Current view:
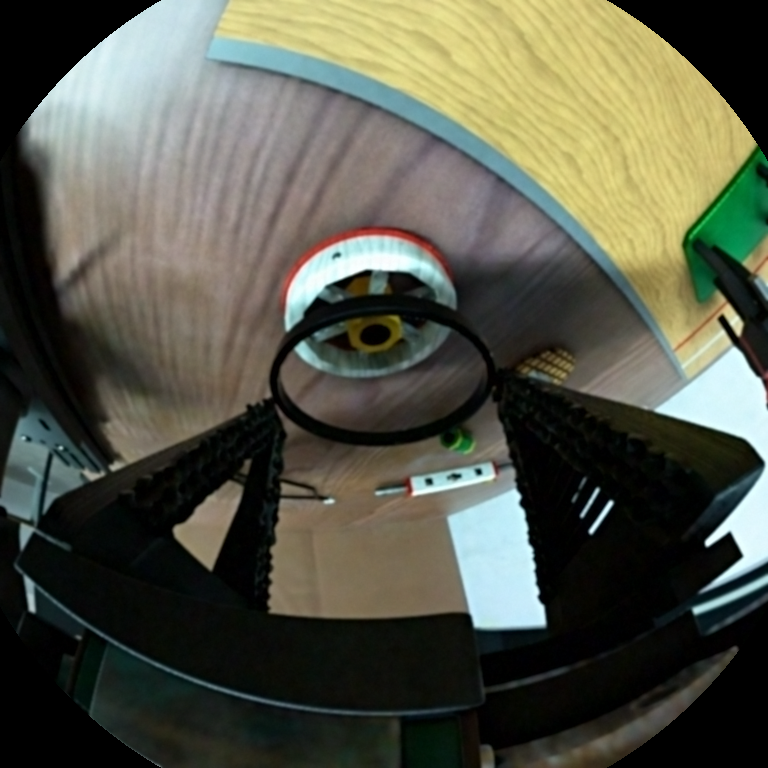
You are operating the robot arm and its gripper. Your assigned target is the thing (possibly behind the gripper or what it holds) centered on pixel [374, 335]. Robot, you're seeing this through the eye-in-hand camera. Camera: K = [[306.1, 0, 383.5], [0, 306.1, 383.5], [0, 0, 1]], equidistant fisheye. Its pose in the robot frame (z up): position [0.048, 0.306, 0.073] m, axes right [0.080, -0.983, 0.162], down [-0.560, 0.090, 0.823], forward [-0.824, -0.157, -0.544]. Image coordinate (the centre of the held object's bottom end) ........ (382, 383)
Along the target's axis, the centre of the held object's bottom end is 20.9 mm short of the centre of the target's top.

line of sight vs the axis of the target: 48 deg
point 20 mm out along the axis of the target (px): (383, 379)
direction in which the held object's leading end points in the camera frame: [-0.04, -0.80, 0.60]
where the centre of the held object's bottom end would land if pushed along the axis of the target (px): (373, 336)
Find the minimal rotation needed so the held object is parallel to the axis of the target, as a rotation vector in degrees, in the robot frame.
[7, -3, 0]
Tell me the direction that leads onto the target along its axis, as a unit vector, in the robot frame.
[0.00, 0.00, -1.00]
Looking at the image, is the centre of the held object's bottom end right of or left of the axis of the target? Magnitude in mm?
left, 0.5 mm
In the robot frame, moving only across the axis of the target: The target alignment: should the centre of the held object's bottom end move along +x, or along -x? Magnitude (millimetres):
+x, 0.4 mm
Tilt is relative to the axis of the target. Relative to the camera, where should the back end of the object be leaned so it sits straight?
Away from the camera
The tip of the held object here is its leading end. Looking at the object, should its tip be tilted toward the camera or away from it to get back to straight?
toward
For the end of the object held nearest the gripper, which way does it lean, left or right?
left
